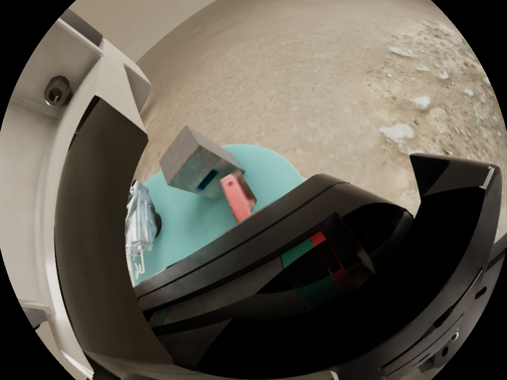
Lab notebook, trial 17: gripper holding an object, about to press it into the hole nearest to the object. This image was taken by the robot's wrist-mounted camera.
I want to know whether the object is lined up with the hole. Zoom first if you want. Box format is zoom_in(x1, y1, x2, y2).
zoom_in(170, 120, 290, 240)
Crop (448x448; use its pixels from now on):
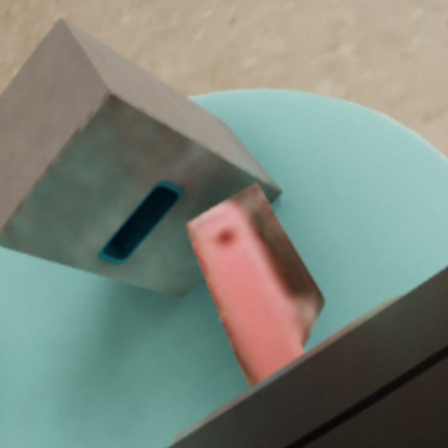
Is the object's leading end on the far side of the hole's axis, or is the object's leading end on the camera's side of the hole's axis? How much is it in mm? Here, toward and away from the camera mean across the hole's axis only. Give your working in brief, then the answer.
Leading end at (222, 206), hole at (140, 224)
Gap along the axis ≈ 4.0 mm
Pushed straight in, it lands at (213, 194)
Its miss has a component of 17.3 px away from the camera
Scale that way ≈ 2.99 px/mm
Offset = 17.3 / 2.99 = 5.8 mm
Answer: 5.8 mm to the far side
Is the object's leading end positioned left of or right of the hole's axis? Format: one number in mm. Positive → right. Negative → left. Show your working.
Leading end at (222, 206), hole at (140, 224)
Gap along the axis ≈ 4.0 mm
Pushed straight in, it lands at (213, 194)
Its miss has a component of 76.9 px right
Scale that way ≈ 4.78 px/mm
Offset = 76.9 / 4.78 = 16.1 mm
Answer: 16.1
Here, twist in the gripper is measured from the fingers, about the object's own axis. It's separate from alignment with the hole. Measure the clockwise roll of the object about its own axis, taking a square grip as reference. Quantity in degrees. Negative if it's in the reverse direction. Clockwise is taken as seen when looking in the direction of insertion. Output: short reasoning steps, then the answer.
Across its leading end, its midline runs from (185, 225) to (259, 187)
Square in the fingers, that would run from (190, 230) to (255, 181)
So it's rolled about 15° clockwise
Answer: 15
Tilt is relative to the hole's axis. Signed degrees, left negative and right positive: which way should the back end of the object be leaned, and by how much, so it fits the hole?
+8°
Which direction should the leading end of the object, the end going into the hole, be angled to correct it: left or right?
left
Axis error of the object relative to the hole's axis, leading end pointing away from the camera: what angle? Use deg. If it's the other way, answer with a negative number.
2
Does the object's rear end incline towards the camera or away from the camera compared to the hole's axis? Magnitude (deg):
2 degrees towards
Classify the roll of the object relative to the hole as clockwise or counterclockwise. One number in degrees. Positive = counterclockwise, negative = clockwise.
-23
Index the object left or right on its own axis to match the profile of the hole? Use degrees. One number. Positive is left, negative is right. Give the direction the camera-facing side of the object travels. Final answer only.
23
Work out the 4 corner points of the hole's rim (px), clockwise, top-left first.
(158, 184), (181, 194), (124, 261), (99, 253)
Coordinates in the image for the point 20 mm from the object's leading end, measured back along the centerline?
(259, 278)
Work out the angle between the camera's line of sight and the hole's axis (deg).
51
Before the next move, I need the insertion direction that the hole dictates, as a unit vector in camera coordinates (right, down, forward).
[-0.55, -0.69, 0.47]
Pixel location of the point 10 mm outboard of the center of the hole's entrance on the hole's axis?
(161, 257)
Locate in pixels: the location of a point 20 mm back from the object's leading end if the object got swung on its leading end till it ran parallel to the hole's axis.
(271, 273)
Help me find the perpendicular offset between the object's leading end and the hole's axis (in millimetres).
17.1
